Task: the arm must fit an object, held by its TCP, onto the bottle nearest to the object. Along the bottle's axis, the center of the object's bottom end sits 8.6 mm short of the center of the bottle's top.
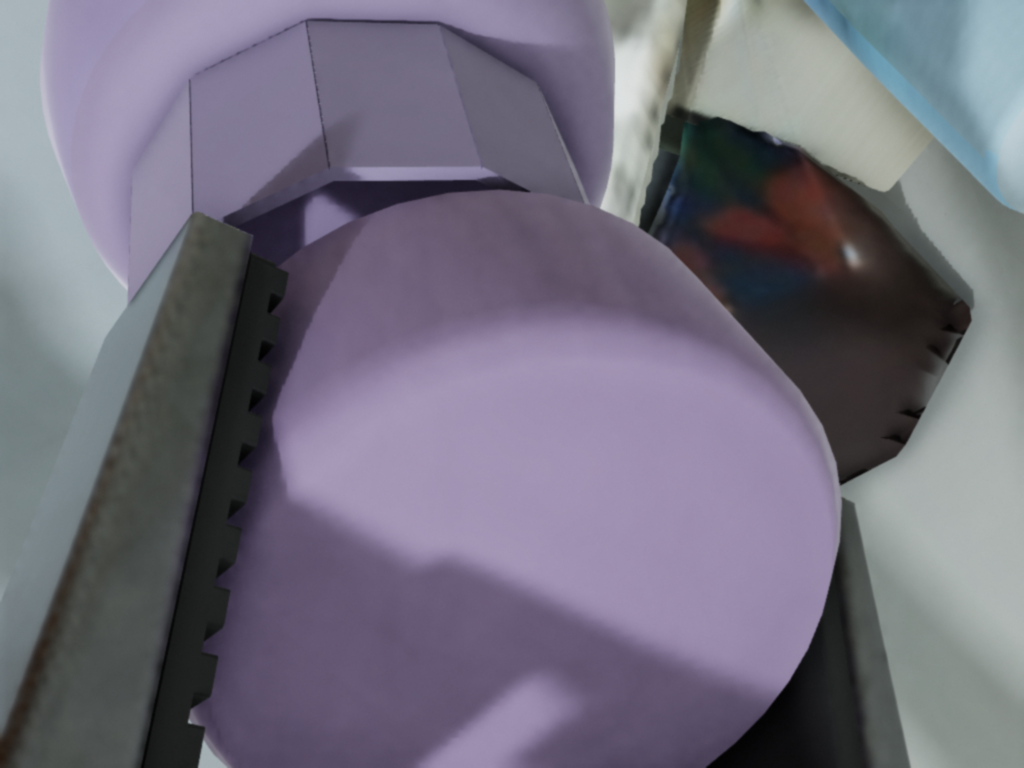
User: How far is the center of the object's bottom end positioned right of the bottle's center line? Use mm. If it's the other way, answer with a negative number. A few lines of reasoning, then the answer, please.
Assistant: Leading end at (467, 452), bottle at (388, 365)
Gap along the axis ≈ 8.6 mm
Pushed straight on, it lands at (452, 388)
Its miss has a component of 57.7 px right
Scale that way ≈ 9.86 px/mm
Offset = 57.7 / 9.86 = 5.9 mm
Answer: +5.9

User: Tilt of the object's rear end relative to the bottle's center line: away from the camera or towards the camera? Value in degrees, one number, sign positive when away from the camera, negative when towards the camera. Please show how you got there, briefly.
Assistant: If it were straight, the object would be seen about 52° from end-on
It's seen about 36° from end-on
Its rear end leans 52 - 36 = 16° towards the camera, so its leading end points away from the camera
Answer: -16

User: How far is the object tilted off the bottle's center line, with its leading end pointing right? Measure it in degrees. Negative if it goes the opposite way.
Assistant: -4

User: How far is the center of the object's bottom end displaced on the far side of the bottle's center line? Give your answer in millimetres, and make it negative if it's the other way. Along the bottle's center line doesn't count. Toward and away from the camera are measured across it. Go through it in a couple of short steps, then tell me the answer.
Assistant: Leading end at (467, 452), bottle at (388, 365)
Gap along the axis ≈ 8.6 mm
Pushed straight on, it lands at (452, 388)
Its miss has a component of 35.1 px away from the camera
Scale that way ≈ 6.57 px/mm
Offset = 35.1 / 6.57 = 5.3 mm
Answer: +5.3
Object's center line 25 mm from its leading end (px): (533, 626)
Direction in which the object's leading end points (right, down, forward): [-0.24, -0.50, 0.83]
